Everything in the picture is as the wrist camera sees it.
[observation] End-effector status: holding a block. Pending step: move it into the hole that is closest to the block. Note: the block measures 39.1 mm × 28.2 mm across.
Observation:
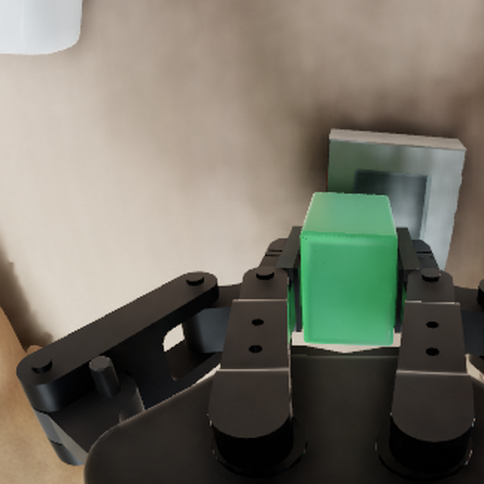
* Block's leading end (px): (350, 241)
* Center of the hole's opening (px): (389, 221)
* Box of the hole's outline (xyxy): [347, 168, 434, 267]
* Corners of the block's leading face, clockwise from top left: (313, 190), (390, 193), (385, 286), (314, 284)
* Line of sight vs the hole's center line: 27°
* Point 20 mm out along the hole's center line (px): (393, 247)
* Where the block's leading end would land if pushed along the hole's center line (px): (351, 235)
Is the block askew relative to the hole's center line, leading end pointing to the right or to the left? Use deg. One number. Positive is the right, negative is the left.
-1
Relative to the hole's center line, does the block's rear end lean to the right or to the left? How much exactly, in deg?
Right, 1°
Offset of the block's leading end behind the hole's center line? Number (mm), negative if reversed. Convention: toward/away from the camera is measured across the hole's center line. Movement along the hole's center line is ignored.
5.5
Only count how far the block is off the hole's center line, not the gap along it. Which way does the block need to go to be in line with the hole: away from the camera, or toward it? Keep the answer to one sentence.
It needs to go toward the camera.
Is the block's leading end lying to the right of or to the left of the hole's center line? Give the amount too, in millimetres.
Left, 15.0 mm
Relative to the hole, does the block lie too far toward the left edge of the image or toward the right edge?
It lies too far toward the left edge.
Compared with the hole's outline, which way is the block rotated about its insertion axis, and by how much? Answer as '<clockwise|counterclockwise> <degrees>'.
counterclockwise 3
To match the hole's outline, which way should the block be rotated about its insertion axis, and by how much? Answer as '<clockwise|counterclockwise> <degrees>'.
clockwise 3
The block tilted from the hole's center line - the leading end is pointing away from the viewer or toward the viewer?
Away
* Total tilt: 6°
